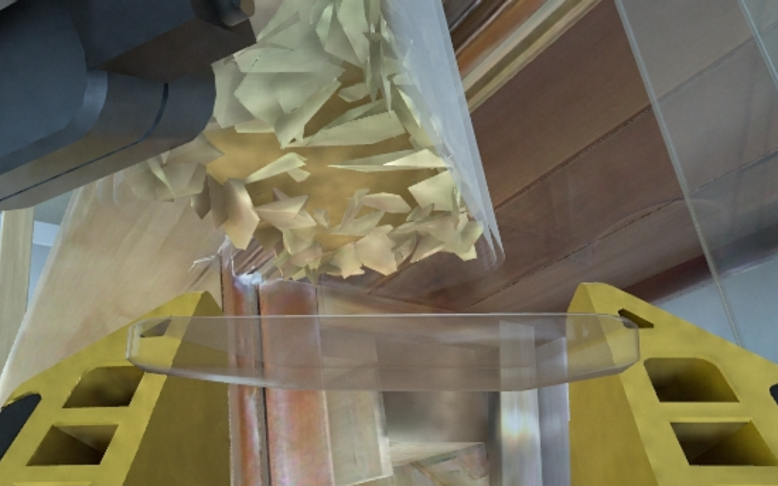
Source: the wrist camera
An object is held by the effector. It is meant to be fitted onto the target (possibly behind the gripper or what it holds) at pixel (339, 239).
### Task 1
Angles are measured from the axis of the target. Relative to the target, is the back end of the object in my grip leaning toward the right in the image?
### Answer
No
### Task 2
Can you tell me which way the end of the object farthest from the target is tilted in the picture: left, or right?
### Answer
Left
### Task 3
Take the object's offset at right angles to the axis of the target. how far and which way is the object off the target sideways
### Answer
8.2 mm right
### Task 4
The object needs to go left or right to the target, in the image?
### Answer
Left
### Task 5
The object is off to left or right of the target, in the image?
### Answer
Right
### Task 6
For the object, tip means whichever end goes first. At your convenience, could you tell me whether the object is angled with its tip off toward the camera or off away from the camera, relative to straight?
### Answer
Toward
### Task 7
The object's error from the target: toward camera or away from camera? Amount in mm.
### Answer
Toward camera, 11.9 mm.
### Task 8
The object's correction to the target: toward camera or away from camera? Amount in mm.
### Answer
Away from camera, 11.9 mm.
